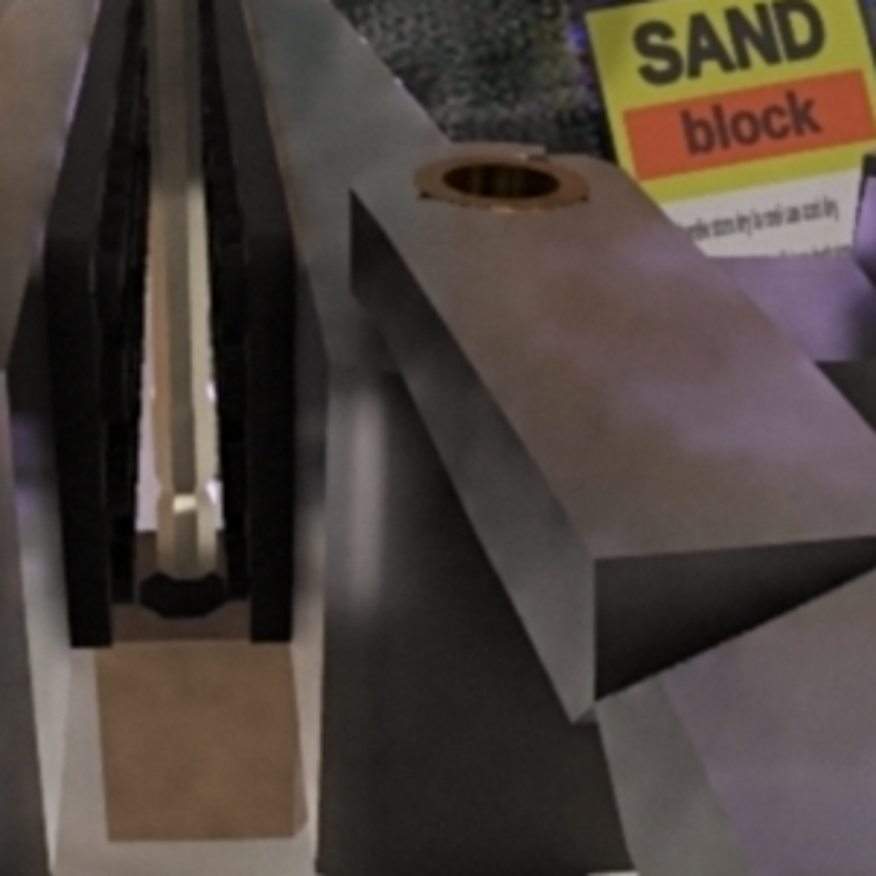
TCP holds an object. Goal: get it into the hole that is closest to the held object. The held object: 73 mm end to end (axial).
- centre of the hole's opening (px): (183, 592)
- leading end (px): (187, 560)
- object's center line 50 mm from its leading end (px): (172, 103)
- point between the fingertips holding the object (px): (173, 77)
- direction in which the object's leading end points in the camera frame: [0.03, 0.86, 0.52]
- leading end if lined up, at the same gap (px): (183, 575)
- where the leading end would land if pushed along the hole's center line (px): (187, 577)
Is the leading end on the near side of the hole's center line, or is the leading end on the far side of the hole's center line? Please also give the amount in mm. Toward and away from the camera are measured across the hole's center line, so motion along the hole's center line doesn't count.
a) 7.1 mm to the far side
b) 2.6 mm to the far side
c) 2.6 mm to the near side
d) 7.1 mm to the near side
b
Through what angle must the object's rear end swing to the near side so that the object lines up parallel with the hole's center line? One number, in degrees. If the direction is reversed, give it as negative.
-5
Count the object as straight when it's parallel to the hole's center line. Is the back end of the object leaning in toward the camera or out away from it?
toward
